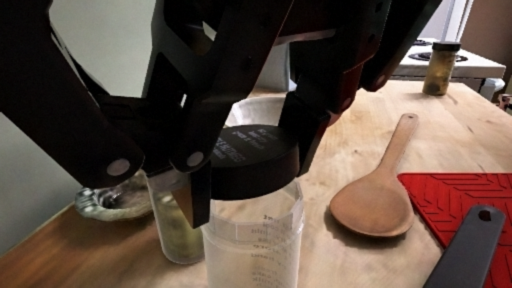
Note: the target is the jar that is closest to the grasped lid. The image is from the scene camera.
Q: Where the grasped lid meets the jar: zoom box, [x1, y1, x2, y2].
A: [130, 50, 360, 280]
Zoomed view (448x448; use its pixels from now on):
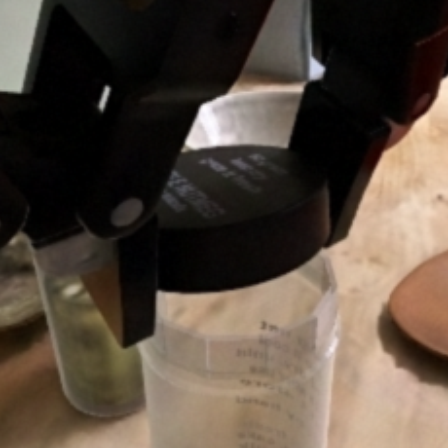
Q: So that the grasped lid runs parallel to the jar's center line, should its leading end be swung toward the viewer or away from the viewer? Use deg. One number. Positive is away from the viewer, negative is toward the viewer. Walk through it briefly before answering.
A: If it were straight, the grasped lid would be seen about 59° from end-on
It's seen about 64° from end-on
Its top leans 64 - 59 = 5° away from the viewer, so its leading end points toward the viewer
=> 5
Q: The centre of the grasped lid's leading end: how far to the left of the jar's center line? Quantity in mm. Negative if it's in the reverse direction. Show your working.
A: Leading end at (218,233), jar at (237,272)
Gap along the axis ≈ 5.7 mm
Pushed straight on, it lands at (219,254)
Its miss has a component of 16.5 px to the left
Scale that way ≈ 4.38 px/mm
Offset = 16.5 / 4.38 = 3.8 mm
=> 3.8
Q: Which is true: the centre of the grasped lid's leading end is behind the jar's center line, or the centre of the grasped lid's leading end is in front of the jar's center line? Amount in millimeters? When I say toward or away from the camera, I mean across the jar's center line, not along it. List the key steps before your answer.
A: Leading end at (218,233), jar at (237,272)
Gap along the axis ≈ 5.7 mm
Pushed straight on, it lands at (219,254)
Its miss has a component of 18.5 px away from the viewer
Scale that way ≈ 2.5 px/mm
Offset = 18.5 / 2.5 = 7.4 mm
=> Behind, 7.4 mm
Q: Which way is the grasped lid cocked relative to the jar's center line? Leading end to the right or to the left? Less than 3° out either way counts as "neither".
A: Right
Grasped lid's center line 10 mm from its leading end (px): (213,193)
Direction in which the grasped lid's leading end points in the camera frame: [0.11, 0.93, 0.36]
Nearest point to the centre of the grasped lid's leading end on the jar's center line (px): (236,250)
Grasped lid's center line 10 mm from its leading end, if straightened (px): (216,194)
